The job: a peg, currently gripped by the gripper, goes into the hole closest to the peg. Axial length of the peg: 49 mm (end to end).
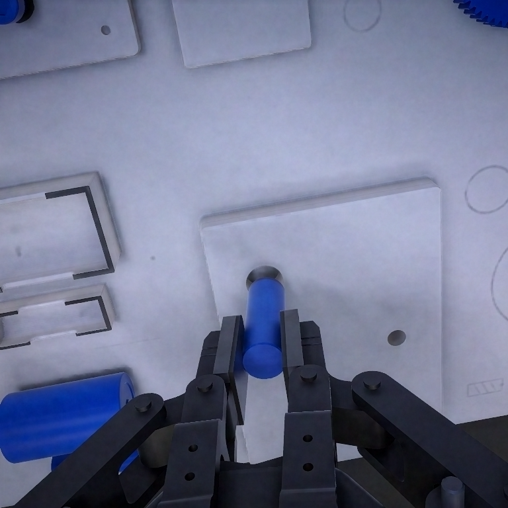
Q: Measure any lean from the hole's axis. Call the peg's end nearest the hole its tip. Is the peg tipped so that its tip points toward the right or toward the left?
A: Its tip points toward the right.
